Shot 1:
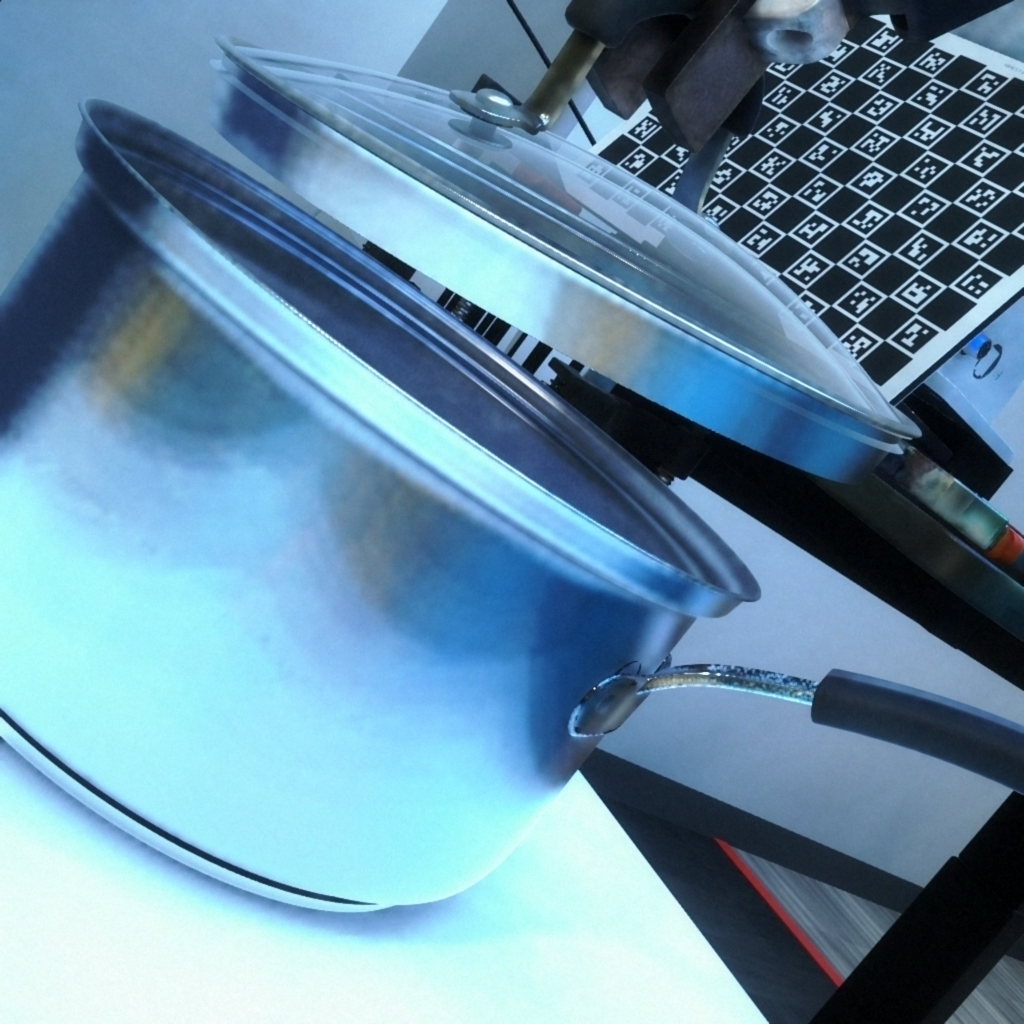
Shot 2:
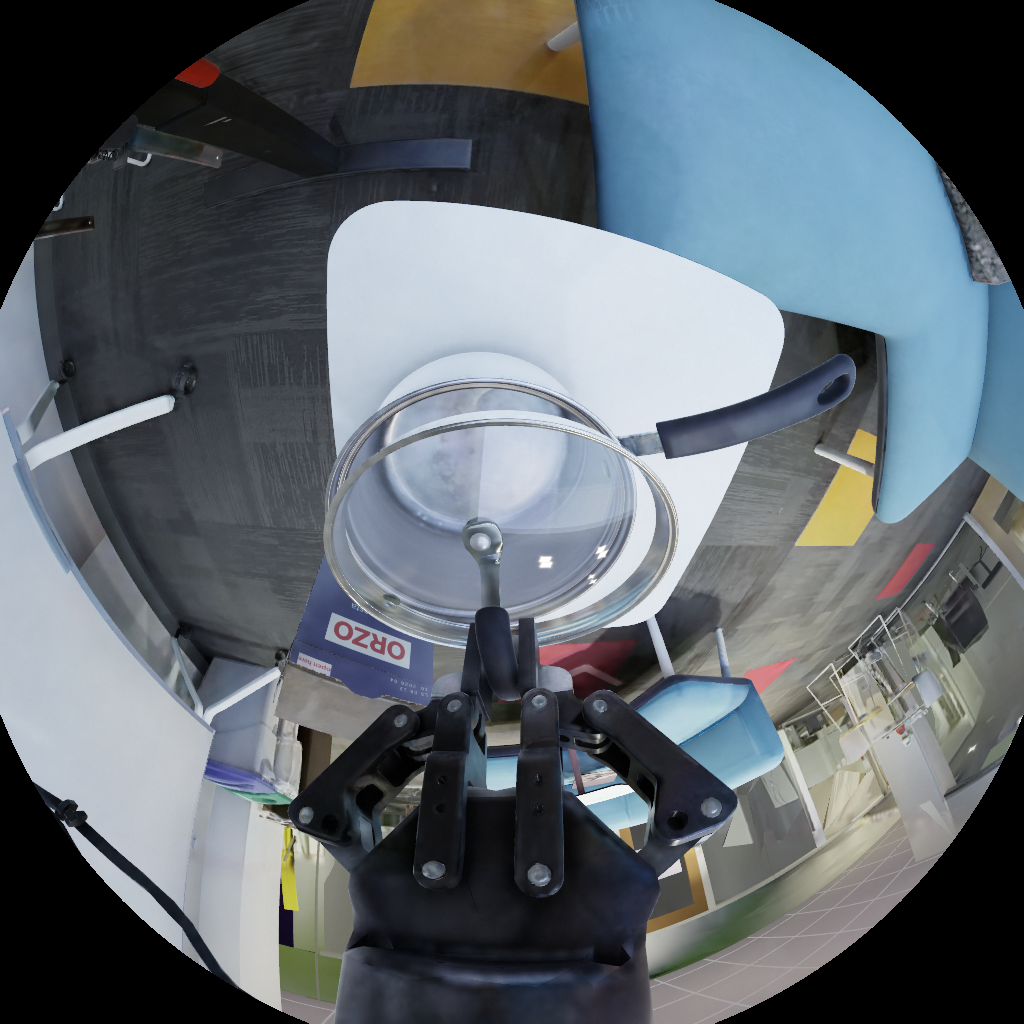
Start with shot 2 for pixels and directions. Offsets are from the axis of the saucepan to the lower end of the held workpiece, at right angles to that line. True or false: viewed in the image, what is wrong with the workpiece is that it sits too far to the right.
True
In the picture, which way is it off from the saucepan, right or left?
right
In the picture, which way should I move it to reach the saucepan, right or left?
left
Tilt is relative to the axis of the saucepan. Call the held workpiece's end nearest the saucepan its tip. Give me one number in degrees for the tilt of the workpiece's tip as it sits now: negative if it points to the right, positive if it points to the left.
-3.0°
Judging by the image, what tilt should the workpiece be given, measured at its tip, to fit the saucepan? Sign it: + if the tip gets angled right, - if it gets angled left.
-3.0°
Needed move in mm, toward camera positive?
-7.5 mm
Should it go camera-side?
No.
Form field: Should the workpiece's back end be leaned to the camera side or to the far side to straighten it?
The back end should be leaned 7.3° to the camera side.
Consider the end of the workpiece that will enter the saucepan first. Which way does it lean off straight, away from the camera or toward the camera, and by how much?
Toward the camera, 7.3°
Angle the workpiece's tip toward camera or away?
away
